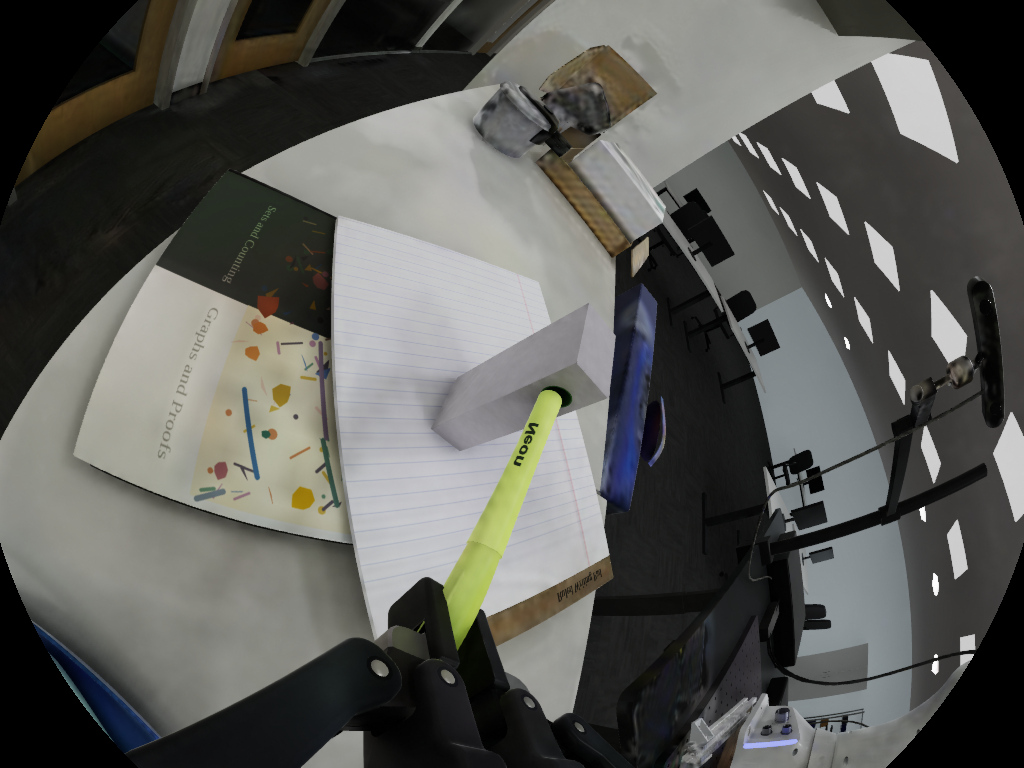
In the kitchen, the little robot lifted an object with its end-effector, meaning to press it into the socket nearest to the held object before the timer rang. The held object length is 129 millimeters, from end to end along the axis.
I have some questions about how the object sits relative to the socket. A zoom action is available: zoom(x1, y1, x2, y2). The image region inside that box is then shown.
zoom(470, 350, 600, 480)
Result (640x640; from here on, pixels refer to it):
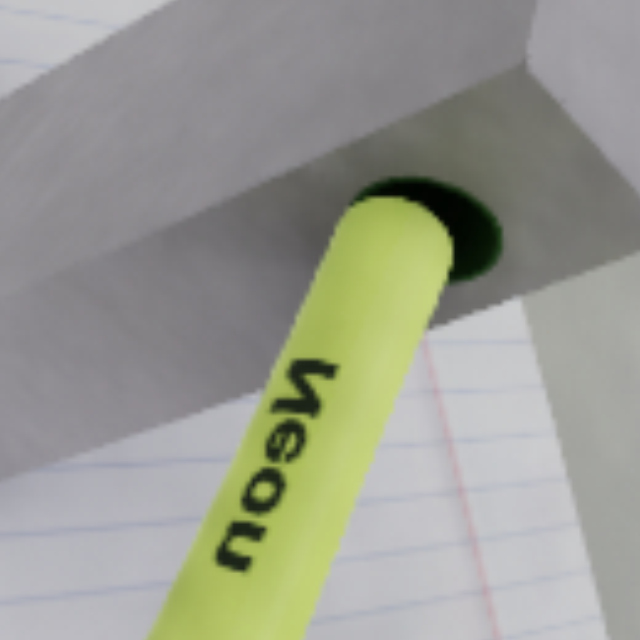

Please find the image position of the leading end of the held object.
(402, 229)

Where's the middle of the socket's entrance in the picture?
(425, 232)

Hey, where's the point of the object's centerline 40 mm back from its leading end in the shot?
(247, 577)

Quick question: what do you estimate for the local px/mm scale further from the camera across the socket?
7.1

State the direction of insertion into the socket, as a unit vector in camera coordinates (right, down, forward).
[0.27, -0.70, 0.66]

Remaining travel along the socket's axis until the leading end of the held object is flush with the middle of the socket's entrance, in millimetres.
2 mm

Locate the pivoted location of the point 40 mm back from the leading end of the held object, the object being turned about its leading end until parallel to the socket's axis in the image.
(298, 596)

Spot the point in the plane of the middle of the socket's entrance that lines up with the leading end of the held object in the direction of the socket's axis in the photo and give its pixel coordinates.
(406, 212)

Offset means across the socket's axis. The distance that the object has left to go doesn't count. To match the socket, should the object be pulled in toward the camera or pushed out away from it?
Pushed out

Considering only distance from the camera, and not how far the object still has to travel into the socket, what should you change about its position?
Move it farther from the camera

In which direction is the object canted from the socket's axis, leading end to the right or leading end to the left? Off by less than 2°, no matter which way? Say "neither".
Right

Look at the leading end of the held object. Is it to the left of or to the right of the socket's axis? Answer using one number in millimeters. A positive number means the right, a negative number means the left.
-2

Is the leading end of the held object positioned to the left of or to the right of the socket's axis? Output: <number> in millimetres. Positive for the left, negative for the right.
2
